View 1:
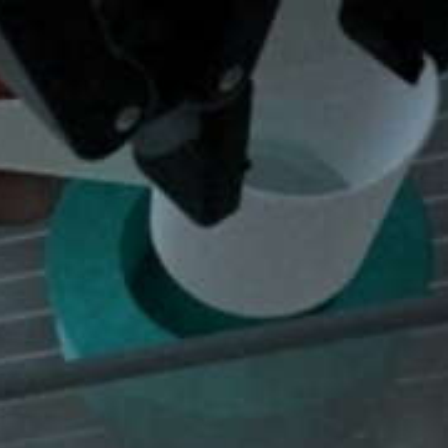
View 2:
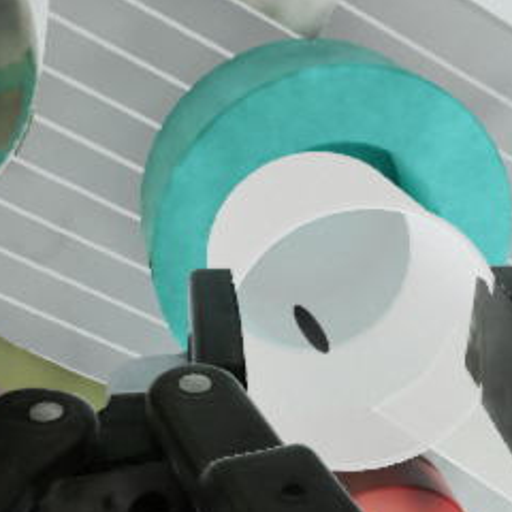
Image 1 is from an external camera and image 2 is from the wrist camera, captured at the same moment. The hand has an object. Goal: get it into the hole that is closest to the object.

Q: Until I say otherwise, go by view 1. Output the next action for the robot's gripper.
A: Tilt the object's rear end 6° to the left, pivoting on its leading end. Move the object 5 mm to the left and 4 mm toward the viewer. Then slide it straight in.
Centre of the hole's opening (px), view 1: [232, 247]
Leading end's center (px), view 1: [257, 224]
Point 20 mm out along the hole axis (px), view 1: [234, 198]
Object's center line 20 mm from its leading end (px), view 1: [272, 172]
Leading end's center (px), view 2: [310, 255]
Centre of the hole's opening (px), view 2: [335, 251]
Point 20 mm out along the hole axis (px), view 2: [361, 286]
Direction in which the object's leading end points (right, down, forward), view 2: [-0.03, -0.35, 0.94]
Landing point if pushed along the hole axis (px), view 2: [307, 250]
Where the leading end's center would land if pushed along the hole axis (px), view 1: [256, 232]
